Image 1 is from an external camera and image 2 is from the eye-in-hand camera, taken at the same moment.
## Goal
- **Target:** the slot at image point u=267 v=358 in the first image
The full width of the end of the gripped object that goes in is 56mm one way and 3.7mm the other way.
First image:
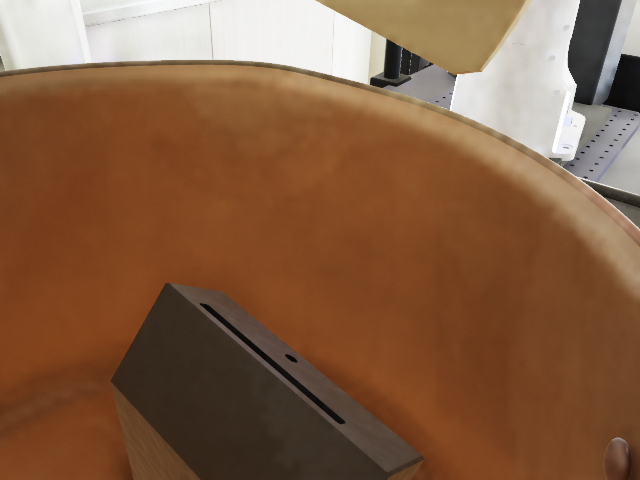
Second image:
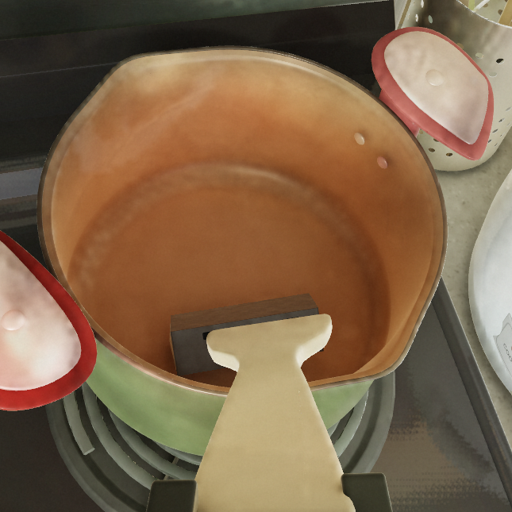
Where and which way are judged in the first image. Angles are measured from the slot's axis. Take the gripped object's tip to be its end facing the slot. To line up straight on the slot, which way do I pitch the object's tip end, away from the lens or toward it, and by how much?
Toward the lens, 11°
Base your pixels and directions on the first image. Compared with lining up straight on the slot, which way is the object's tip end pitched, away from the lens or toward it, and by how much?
Away from the lens, 11°
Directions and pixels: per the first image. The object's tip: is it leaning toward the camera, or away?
away
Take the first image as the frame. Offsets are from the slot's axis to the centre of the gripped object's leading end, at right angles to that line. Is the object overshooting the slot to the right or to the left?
left
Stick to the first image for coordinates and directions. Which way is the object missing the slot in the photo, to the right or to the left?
It's missing it to the left.
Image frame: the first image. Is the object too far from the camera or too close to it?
Too close to the camera, by 19.8 mm.
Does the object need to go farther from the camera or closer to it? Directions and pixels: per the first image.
Farther from the camera, by 19.8 mm.
